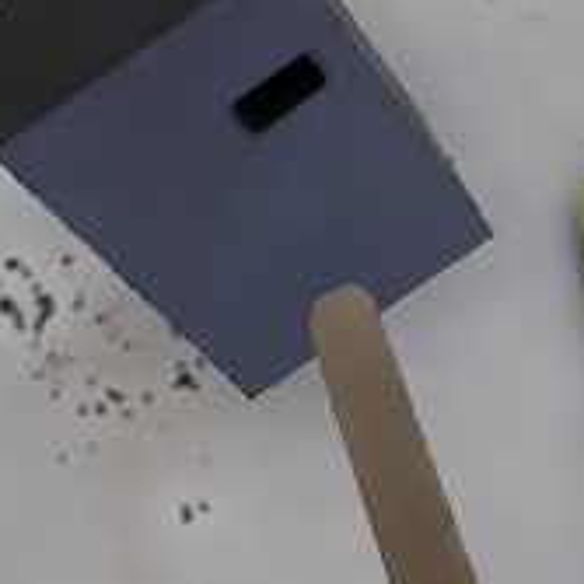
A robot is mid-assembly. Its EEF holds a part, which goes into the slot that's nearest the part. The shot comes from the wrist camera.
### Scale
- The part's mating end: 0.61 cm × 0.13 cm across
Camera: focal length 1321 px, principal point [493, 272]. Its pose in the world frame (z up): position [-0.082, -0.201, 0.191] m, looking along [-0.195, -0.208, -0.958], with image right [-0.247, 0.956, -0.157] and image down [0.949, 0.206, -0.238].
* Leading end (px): [334, 294]
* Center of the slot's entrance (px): [280, 94]
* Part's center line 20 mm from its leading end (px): [401, 497]
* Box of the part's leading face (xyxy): [303, 275, 365, 314]
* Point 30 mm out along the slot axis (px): [358, 265]
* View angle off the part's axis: 50 degrees
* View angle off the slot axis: 31 degrees
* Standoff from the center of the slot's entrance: 32.7 mm
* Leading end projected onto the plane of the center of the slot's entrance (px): [253, 102]
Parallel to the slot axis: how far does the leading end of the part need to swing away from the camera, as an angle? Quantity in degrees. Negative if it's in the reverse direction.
10
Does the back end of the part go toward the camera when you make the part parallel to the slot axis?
Yes
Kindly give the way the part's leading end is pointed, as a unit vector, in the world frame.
[-0.72, -0.58, -0.38]
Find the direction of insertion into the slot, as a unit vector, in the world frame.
[-0.61, -0.60, -0.53]
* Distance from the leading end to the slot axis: 2.8 mm
